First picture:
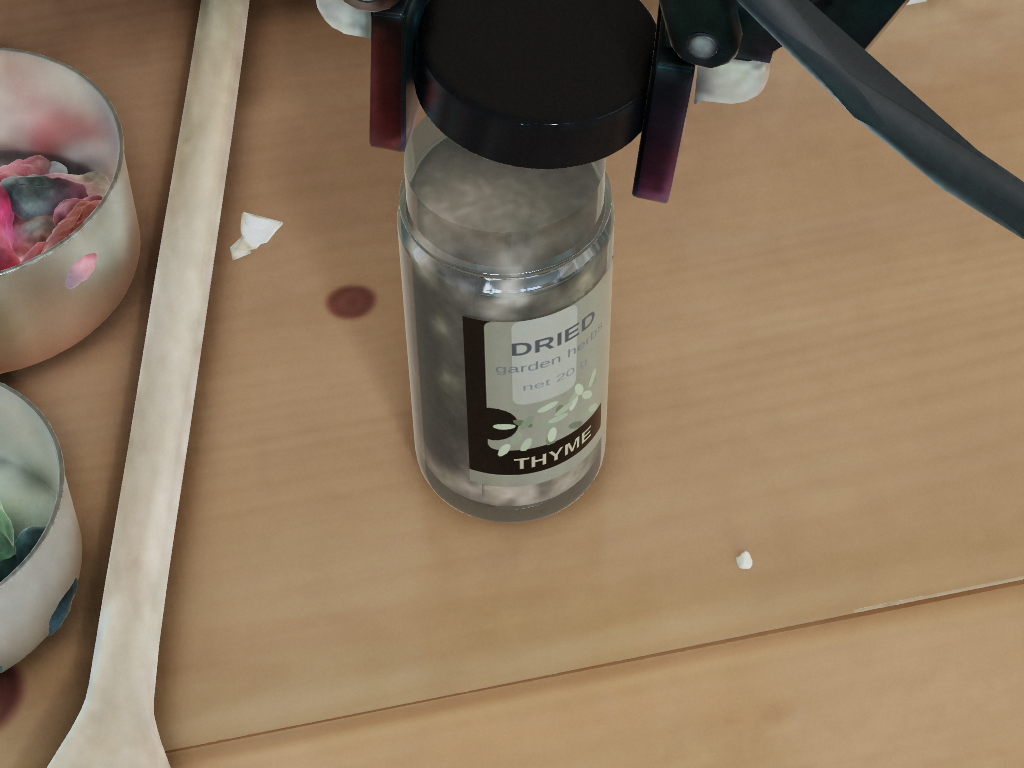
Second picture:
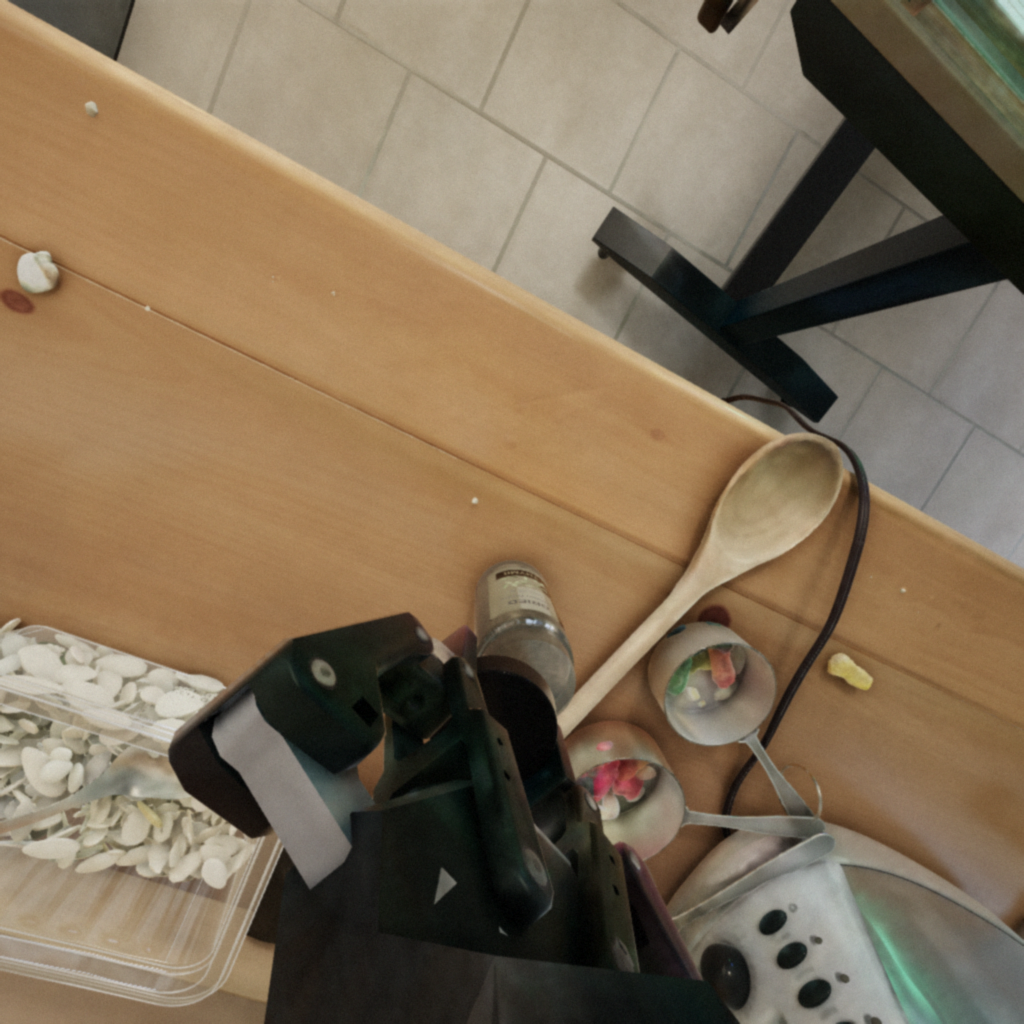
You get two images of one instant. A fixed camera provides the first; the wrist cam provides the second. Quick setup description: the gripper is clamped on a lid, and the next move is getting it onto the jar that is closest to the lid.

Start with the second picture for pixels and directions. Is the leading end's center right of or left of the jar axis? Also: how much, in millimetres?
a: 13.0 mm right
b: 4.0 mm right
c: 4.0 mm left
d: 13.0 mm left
d
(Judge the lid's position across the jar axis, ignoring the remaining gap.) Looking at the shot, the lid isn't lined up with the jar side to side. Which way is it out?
Left
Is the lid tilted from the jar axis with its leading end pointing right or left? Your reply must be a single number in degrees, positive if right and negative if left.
3.8
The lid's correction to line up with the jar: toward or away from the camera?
Toward
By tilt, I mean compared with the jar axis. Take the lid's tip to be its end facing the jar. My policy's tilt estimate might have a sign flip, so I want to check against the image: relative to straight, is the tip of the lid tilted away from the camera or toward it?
The tip is tilted away from the camera.
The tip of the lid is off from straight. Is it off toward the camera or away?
away
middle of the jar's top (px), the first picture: [504, 157]
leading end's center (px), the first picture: [535, 82]
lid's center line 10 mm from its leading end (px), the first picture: [540, 40]
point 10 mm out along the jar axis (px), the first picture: [503, 117]
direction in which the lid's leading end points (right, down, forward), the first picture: [-0.08, 0.62, 0.78]
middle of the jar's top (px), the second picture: [527, 684]
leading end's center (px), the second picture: [494, 712]
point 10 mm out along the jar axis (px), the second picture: [530, 701]
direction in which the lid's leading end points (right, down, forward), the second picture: [0.00, -0.16, 0.99]
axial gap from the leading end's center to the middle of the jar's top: 5.8 mm
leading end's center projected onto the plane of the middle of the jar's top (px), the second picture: [493, 702]
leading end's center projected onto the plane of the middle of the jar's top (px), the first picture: [535, 106]
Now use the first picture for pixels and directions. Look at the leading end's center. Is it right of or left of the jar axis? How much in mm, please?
5.6 mm right
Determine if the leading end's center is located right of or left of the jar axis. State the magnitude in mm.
5.6 mm right
